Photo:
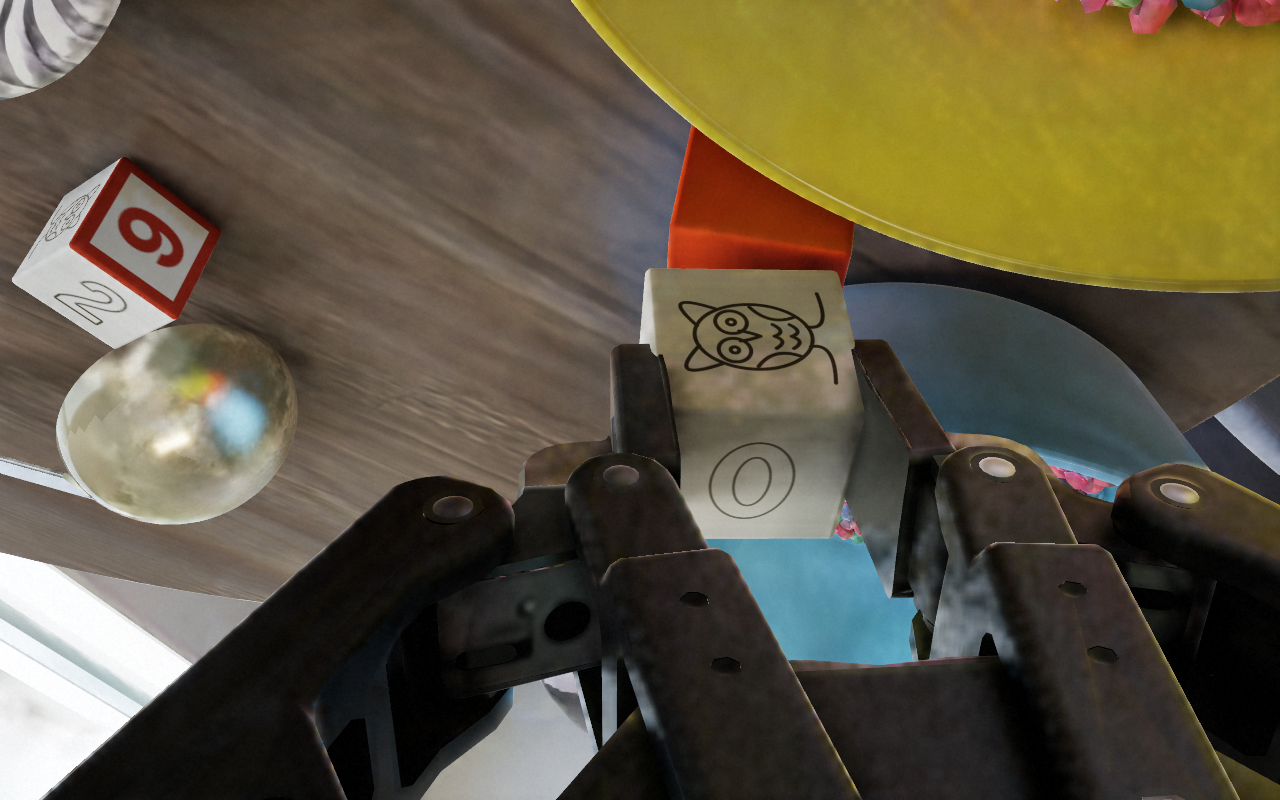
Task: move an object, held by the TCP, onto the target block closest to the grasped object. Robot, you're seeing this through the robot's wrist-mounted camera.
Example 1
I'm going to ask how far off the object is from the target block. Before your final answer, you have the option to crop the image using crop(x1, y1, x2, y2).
crop(510, 110, 980, 580)
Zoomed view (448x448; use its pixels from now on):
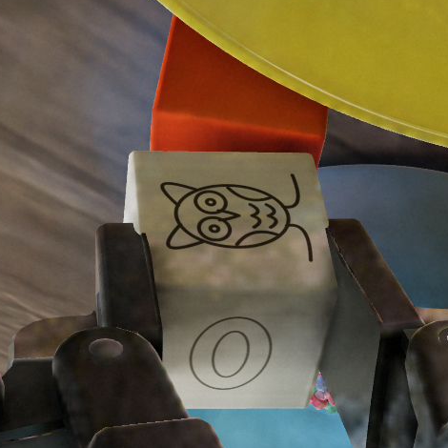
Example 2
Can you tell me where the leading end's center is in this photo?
[210, 215]
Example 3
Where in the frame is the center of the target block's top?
[229, 180]
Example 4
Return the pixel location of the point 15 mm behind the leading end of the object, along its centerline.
[220, 281]
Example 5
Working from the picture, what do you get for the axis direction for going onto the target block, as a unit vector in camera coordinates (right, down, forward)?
[0.17, -0.81, 0.56]
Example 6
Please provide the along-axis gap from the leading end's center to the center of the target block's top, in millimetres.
8.0 mm
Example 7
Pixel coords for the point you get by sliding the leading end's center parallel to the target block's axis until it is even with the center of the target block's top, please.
[216, 178]
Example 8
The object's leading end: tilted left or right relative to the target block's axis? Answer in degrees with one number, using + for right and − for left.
-12
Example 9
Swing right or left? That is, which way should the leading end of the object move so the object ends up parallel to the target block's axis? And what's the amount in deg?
Right, 12°
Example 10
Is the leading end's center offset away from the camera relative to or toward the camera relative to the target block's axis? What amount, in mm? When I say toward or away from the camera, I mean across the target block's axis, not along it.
0.0 mm
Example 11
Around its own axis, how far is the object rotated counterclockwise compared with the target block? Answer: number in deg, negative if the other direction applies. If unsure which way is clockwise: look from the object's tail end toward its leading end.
-1
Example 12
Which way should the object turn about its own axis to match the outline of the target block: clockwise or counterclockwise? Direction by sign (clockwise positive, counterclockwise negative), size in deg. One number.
-1
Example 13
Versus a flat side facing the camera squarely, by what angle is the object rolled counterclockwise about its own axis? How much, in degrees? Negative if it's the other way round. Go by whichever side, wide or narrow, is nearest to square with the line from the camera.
-12
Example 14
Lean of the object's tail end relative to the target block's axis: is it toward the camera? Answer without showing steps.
Yes
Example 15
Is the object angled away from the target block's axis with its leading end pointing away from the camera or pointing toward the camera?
Away
